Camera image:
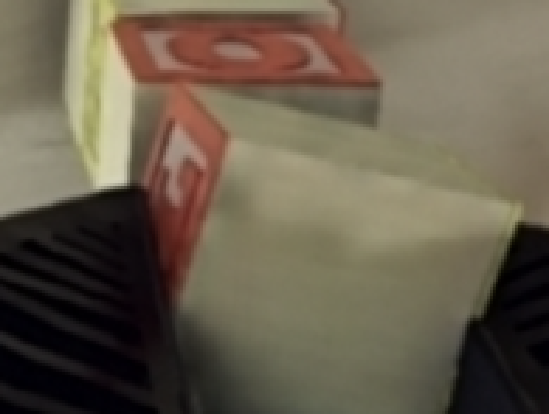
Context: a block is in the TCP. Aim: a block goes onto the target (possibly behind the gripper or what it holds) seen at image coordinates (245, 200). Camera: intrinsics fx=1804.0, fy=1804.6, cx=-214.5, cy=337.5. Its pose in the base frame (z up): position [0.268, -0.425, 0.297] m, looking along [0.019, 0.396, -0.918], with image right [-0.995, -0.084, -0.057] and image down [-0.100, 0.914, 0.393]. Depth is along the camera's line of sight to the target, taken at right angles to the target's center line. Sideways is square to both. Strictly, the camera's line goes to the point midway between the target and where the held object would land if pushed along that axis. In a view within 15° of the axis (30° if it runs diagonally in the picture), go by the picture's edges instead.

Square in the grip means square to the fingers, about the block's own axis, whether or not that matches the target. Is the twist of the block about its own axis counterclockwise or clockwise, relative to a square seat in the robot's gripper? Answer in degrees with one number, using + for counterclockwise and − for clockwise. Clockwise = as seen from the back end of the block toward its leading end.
-12

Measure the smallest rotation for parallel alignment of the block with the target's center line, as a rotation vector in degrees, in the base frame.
[-5, 0, 0]

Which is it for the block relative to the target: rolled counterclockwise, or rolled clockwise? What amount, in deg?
13° clockwise

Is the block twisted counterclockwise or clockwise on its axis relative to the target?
Clockwise

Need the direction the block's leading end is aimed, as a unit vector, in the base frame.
[0.01, 0.08, -1.00]

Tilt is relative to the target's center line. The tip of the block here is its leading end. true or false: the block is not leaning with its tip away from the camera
false

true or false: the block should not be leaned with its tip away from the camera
true

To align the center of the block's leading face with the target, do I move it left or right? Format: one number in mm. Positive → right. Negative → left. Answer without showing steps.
-0.1

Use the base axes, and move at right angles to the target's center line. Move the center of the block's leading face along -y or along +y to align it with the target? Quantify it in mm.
0.1 mm +y
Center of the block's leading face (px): (264, 233)
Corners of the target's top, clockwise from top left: (132, 75), (385, 79), (352, 320), (113, 314)
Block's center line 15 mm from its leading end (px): (294, 269)
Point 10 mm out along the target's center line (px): (260, 228)
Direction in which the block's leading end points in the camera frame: [0.04, -0.31, 0.95]
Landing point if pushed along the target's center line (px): (246, 199)
